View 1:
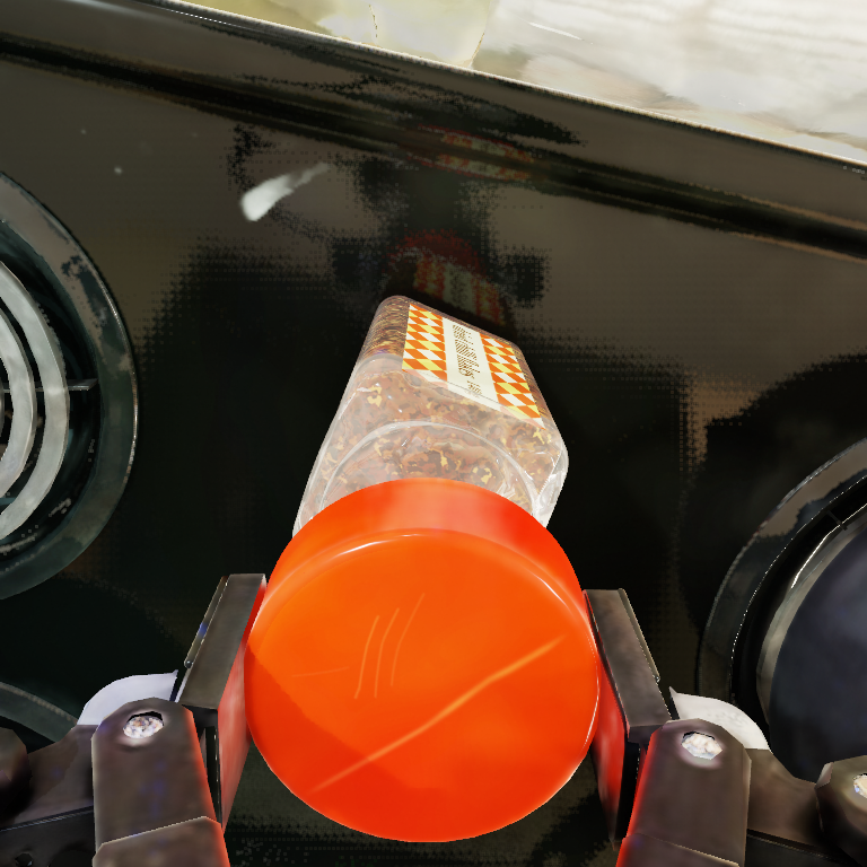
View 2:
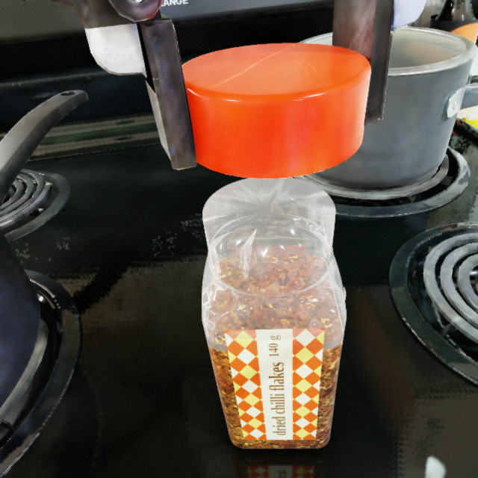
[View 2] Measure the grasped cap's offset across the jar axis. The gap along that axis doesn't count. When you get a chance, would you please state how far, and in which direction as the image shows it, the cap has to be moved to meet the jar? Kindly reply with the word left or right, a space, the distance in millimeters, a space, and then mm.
left 2.1 mm
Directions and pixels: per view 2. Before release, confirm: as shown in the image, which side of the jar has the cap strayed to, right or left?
Right
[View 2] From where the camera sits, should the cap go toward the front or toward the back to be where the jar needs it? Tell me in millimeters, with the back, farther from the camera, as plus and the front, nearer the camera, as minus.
+4.6 mm
